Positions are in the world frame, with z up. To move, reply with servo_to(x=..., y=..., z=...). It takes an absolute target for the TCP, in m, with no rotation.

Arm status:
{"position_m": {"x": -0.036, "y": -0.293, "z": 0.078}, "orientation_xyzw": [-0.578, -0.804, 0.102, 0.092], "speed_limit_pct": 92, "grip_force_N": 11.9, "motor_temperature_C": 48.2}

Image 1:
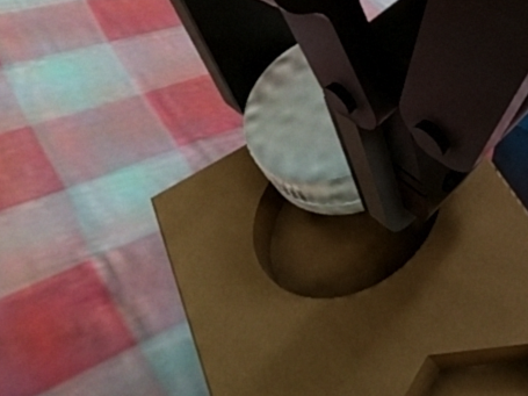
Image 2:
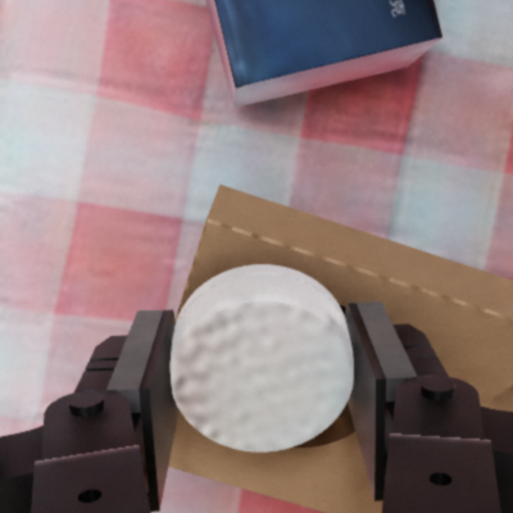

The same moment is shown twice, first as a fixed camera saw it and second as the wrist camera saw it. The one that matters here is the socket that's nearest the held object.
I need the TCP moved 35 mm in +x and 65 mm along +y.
servo_to(x=-0.001, y=-0.228, z=0.078)

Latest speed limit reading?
92%
